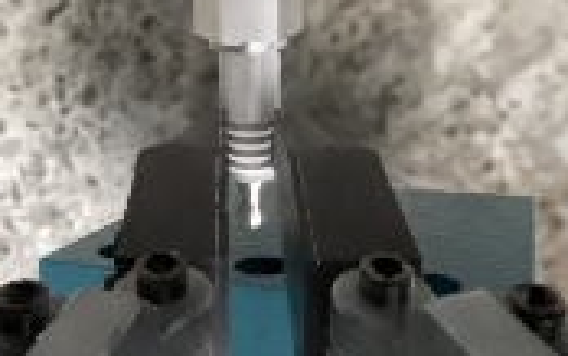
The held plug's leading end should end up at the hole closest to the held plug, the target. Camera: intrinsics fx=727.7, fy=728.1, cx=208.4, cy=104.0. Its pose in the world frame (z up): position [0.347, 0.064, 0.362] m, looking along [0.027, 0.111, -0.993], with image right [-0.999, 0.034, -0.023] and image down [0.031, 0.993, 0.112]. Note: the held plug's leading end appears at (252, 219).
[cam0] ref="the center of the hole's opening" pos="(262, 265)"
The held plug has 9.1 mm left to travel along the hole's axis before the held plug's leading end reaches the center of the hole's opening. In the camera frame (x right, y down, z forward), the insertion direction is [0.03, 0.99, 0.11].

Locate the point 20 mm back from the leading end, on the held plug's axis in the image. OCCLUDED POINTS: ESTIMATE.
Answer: (250, 119)
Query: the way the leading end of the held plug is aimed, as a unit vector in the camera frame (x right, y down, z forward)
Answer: [0.04, 0.94, 0.33]
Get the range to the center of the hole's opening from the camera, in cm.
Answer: 14.1 cm
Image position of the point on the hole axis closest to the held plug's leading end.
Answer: (261, 219)
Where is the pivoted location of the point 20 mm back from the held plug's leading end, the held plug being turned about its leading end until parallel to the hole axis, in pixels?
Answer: (249, 113)
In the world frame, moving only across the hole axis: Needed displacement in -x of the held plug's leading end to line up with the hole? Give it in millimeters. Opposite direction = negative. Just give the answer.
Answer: 1.6
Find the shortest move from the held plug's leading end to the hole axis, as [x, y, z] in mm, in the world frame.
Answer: [-1.6, 0.0, 0.0]
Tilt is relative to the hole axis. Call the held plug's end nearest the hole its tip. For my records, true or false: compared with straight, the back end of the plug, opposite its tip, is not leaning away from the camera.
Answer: True
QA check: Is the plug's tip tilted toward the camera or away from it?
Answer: The tip is tilted 13° away from the camera.
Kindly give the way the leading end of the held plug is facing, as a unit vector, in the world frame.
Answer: [0.00, 0.98, -0.22]
